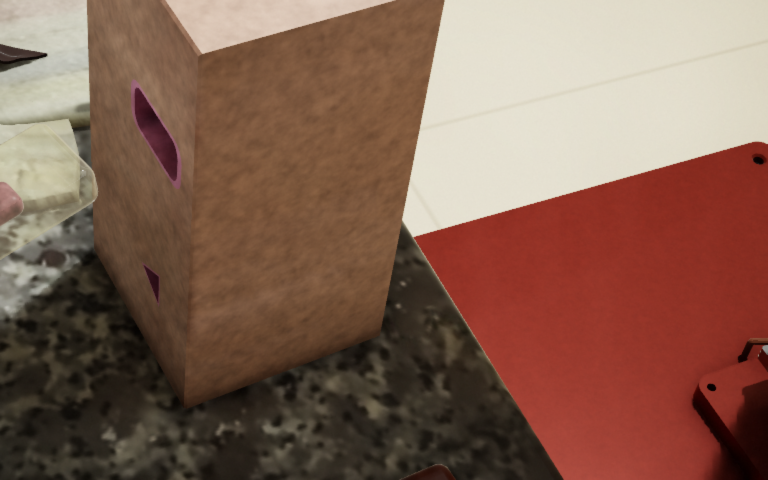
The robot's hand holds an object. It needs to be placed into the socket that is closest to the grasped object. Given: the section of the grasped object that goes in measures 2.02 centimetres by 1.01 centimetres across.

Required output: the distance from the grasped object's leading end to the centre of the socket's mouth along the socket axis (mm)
19

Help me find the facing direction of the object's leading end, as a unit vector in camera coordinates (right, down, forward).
[0.76, -0.52, 0.39]

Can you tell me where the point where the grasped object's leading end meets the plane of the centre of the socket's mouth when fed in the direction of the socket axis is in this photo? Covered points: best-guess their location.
(158, 131)

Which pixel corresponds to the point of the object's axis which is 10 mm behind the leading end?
(32, 182)

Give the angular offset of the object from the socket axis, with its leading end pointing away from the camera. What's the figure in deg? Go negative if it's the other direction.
2

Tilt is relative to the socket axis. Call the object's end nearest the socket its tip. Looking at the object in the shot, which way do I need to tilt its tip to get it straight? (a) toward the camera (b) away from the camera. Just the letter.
a

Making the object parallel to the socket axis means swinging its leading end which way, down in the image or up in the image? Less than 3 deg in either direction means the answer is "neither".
Down

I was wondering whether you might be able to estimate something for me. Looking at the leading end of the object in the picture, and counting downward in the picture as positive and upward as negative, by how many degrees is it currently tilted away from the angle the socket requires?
-14°

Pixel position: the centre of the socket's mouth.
(155, 134)

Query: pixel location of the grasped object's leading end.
(74, 157)

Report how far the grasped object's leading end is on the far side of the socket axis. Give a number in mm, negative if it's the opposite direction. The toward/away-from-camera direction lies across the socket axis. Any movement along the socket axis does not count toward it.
-3

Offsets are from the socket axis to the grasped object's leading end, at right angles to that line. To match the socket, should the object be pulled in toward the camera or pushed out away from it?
Pushed out

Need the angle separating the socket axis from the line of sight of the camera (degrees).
73

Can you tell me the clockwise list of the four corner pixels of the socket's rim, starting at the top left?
(134, 80), (177, 148), (176, 187), (134, 120)
